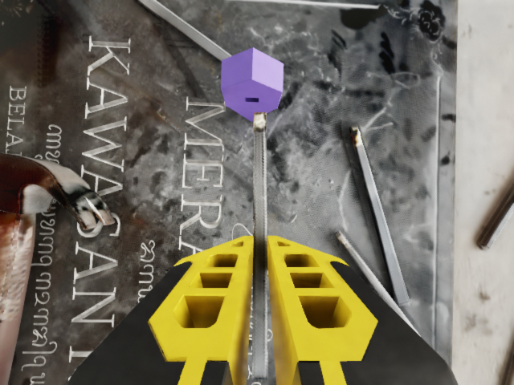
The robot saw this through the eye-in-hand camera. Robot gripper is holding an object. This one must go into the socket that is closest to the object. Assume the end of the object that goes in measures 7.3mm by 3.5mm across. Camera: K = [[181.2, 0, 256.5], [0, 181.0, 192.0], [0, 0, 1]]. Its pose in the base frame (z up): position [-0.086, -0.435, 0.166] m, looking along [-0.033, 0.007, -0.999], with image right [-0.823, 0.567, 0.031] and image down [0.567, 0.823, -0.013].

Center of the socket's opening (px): (251, 99)
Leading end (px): (260, 112)
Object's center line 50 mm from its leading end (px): (260, 206)
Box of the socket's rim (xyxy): [244, 97, 259, 102]
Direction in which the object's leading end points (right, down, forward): [0.00, -1.00, 0.04]
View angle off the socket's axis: 62.2°
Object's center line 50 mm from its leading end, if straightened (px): (257, 205)
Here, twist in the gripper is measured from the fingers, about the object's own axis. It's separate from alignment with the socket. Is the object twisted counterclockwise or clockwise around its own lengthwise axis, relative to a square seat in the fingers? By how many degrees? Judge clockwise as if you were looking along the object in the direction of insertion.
Can't tell exactly from this view: somewhere between 7.0° clockwise and 27.0° counterclockwise. A closer look or another angle would help.
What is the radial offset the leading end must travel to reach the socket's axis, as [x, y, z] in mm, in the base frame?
[4.0, -2.9, -17.2]
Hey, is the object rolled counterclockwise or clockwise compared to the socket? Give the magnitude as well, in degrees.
Hard to tell from this view: probably between 6.0° clockwise and 29.0° counterclockwise. I'd look again from closer, or from another side.
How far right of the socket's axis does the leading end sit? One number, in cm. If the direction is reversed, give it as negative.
0.5
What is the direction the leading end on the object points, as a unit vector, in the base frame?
[-0.57, -0.82, -0.02]
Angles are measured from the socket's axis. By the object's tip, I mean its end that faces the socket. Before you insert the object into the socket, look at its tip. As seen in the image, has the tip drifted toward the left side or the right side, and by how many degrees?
The left side, 1.7 degrees
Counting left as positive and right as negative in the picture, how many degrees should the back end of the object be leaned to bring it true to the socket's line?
1.7°
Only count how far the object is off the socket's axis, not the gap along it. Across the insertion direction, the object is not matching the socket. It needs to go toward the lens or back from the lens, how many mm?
Back from the lens, 17 mm.
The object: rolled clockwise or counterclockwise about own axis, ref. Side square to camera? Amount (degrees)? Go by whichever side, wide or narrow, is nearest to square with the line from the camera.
Hard to tell from this view: probably between 25.0° clockwise and 10.0° counterclockwise. A closer look or another angle would help.
